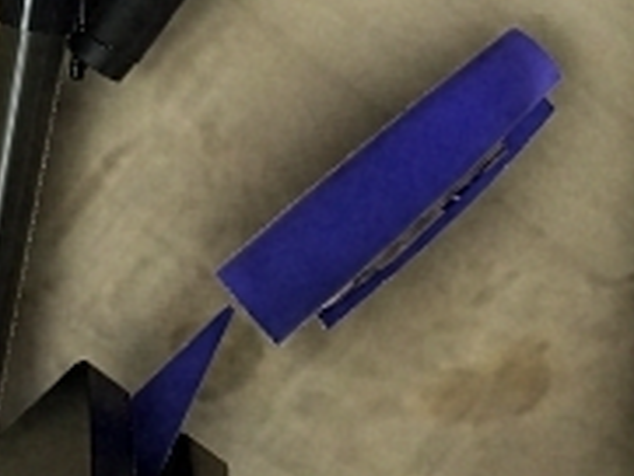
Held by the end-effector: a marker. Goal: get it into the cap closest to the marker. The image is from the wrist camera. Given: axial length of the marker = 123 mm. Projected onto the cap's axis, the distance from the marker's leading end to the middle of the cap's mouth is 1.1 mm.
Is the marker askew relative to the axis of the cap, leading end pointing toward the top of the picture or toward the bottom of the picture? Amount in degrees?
Up, 13°

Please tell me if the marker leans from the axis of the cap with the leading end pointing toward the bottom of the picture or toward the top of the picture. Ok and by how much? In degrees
Up, 13°

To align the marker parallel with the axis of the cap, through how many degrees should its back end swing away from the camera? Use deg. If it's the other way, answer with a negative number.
1

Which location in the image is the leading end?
(231, 306)

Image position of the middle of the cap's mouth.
(245, 309)

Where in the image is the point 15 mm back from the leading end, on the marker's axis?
(154, 414)

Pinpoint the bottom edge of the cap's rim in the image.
(271, 339)

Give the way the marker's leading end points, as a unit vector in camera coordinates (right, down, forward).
[0.60, -0.79, 0.13]

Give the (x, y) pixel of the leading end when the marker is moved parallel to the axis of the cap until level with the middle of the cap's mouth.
(238, 300)
